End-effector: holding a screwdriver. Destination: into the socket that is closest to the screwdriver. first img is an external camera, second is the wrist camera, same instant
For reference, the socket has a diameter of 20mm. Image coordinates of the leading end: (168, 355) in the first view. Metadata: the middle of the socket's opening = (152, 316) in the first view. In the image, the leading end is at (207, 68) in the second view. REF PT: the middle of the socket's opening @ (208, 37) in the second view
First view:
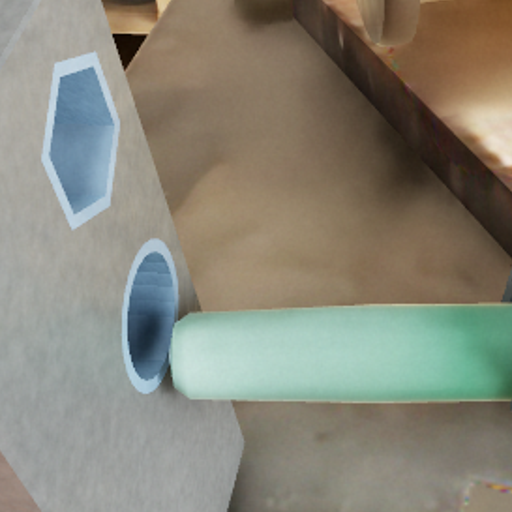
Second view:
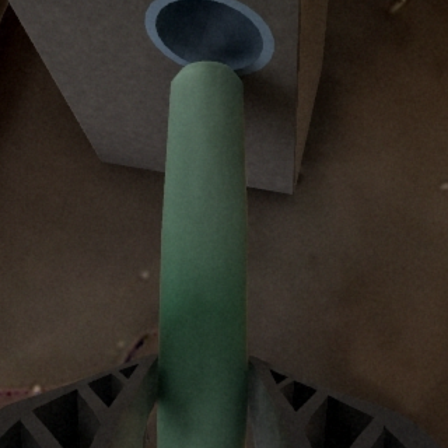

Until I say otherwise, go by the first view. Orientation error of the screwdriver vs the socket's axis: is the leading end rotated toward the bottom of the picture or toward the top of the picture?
down
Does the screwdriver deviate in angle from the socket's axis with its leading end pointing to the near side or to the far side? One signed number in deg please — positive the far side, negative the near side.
-14
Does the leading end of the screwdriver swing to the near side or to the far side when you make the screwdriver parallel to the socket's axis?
far side
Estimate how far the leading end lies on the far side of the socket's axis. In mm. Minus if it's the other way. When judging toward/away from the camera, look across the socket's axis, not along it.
6.4
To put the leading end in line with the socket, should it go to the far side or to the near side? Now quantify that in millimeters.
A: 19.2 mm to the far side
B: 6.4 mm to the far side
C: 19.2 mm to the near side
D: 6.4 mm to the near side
D
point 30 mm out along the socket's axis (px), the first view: (341, 328)
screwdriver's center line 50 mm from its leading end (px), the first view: (475, 355)
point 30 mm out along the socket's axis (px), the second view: (166, 184)
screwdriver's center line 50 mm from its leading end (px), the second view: (202, 327)
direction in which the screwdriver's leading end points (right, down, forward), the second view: [0.02, -0.98, 0.18]
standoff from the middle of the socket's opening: 0.9 mm
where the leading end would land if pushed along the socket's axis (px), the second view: (208, 65)
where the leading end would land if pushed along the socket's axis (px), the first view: (163, 355)
